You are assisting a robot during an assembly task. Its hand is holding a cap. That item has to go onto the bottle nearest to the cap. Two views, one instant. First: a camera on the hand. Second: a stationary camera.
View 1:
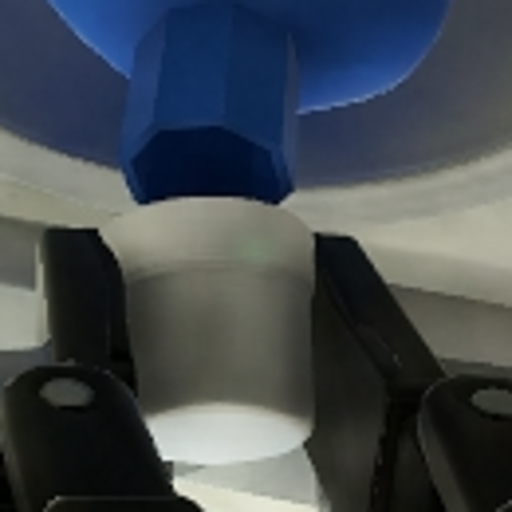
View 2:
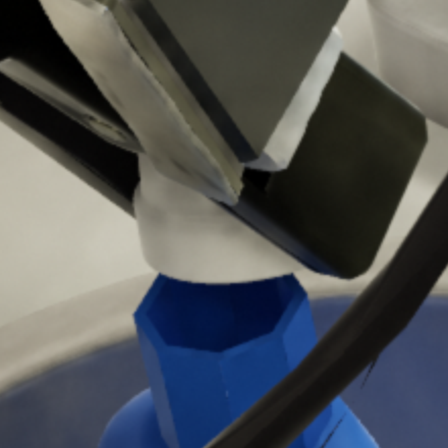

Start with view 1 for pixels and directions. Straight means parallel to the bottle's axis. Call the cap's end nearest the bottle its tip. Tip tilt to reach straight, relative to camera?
13° away from the camera.
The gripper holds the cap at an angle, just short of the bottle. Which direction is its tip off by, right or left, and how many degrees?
Left, 9 degrees
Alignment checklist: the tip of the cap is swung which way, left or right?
left
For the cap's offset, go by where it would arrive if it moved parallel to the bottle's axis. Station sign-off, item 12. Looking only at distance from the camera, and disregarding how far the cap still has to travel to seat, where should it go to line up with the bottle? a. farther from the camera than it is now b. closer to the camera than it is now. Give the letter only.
b
